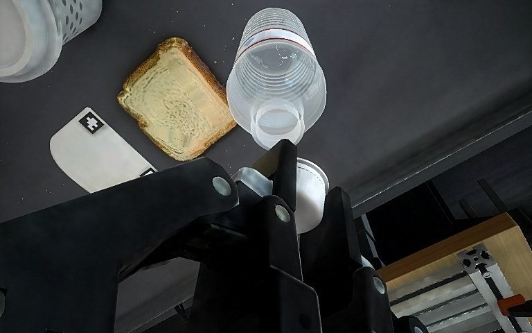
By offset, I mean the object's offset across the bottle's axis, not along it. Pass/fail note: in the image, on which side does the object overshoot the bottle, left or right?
Right
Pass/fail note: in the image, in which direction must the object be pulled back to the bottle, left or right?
Left
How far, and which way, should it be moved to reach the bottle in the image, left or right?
5 mm left
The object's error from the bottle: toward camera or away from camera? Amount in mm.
Away from camera, 5 mm.
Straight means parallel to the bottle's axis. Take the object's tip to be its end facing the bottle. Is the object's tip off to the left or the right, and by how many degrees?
The right, 13°
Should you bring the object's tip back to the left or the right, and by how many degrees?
The left, 13°
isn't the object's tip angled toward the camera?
yes
